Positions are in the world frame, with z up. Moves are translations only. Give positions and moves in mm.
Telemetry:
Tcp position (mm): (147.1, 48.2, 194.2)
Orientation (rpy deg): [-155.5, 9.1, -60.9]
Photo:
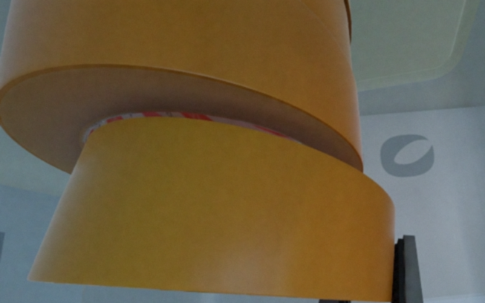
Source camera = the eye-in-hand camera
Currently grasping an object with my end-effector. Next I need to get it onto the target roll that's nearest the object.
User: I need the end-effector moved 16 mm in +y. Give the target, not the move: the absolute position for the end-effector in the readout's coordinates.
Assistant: (147.1, 64.2, 194.2)
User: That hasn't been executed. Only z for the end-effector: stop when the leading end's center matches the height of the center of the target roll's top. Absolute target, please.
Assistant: (147.1, 48.2, 182.8)
